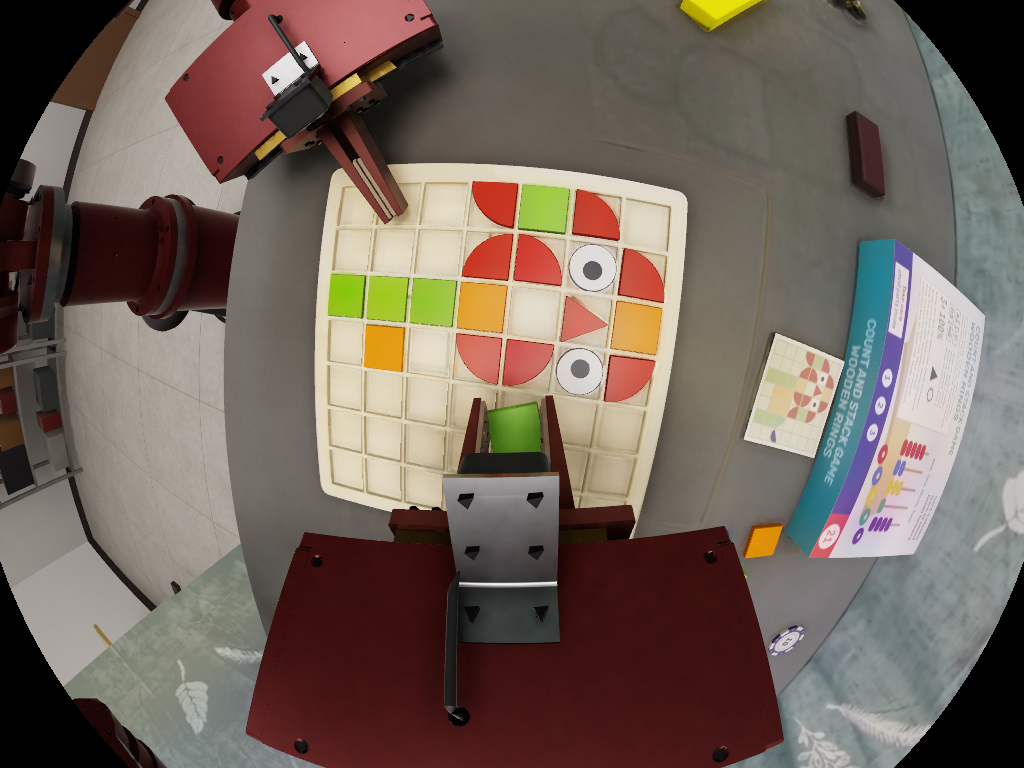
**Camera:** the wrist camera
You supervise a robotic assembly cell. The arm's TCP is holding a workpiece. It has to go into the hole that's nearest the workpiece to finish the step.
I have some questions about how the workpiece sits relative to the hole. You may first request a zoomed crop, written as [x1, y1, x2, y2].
[440, 370, 570, 500]
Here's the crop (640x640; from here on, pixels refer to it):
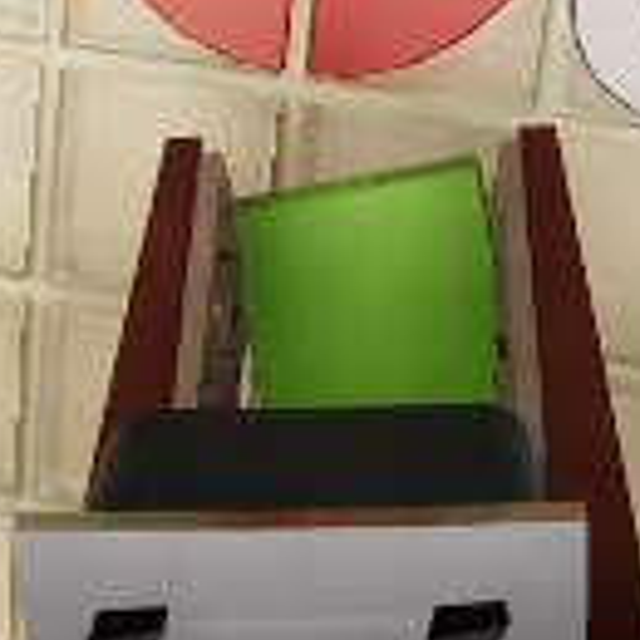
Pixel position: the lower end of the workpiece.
(375, 299)
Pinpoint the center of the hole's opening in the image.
(399, 231)
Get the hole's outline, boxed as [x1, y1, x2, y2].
[274, 101, 529, 357]
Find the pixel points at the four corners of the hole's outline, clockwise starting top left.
(299, 101), (529, 134), (496, 357), (274, 324)
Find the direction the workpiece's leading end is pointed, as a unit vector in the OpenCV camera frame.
[0.04, -0.19, 0.98]
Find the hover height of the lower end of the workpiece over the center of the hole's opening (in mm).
25.1 mm
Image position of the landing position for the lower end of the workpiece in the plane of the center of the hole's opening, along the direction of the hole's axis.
(398, 232)
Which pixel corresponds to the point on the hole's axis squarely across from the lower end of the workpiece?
(375, 298)
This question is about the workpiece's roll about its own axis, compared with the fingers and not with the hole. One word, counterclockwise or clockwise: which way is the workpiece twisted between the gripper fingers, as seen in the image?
counterclockwise
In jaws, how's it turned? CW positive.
-9°
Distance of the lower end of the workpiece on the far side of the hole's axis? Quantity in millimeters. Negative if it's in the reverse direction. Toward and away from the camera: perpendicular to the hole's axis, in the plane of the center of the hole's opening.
0.1
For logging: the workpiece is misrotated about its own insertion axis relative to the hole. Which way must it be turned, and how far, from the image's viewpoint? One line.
clockwise 18 degrees
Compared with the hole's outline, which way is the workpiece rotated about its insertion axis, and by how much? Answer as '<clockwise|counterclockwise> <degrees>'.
counterclockwise 18
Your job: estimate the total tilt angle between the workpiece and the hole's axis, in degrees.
5 degrees
